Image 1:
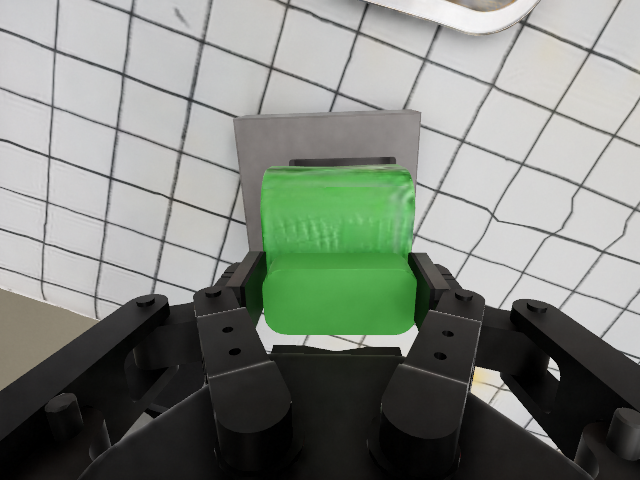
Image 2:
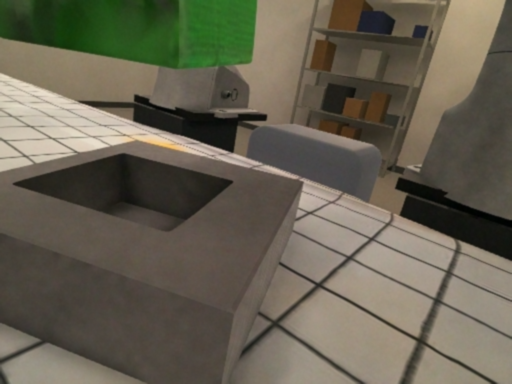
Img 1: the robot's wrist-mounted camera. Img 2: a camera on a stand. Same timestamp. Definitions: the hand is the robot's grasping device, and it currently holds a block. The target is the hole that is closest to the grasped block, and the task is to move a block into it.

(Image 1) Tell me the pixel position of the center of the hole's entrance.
(342, 209)

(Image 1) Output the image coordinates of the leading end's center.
(334, 227)

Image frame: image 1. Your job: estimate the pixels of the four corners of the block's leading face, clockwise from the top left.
(269, 165), (400, 163), (394, 283), (276, 283)

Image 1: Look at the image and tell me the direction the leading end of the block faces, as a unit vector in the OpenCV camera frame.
[0.03, -0.30, 0.95]

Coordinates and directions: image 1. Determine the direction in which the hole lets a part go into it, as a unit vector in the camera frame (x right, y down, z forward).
[0.05, -0.39, 0.92]

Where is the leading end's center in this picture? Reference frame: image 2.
(146, 53)

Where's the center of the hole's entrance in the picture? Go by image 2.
(140, 182)

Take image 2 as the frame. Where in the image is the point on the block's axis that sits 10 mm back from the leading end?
(146, 23)

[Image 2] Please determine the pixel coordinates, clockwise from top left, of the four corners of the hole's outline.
(8, 183), (123, 152), (235, 181), (170, 233)

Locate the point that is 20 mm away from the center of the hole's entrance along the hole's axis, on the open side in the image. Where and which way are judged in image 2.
(143, 139)

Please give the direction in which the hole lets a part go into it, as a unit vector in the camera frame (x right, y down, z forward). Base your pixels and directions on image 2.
[-0.17, 0.92, 0.34]

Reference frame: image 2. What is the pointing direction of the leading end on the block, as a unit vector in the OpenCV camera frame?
[-0.13, 0.90, 0.42]

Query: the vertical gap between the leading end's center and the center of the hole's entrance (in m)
0.0547

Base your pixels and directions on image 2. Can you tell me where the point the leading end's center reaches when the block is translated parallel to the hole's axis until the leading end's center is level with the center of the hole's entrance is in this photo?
(139, 189)

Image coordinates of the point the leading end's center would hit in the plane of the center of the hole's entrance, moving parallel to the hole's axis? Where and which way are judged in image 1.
(335, 197)

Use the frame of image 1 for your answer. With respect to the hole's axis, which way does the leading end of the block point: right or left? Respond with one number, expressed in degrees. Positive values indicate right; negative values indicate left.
-1

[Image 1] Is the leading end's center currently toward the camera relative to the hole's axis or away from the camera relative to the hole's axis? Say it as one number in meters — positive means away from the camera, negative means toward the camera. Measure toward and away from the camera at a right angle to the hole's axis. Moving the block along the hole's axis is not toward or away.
-0.0081

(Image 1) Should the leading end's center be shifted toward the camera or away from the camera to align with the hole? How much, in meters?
0.0081 m away

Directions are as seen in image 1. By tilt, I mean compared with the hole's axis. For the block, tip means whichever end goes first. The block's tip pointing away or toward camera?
away

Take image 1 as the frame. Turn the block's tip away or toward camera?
toward

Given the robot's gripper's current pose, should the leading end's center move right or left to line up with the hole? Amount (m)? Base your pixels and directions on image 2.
0.0006 m right

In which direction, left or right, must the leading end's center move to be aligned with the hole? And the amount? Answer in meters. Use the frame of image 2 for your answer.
0.0006 m right
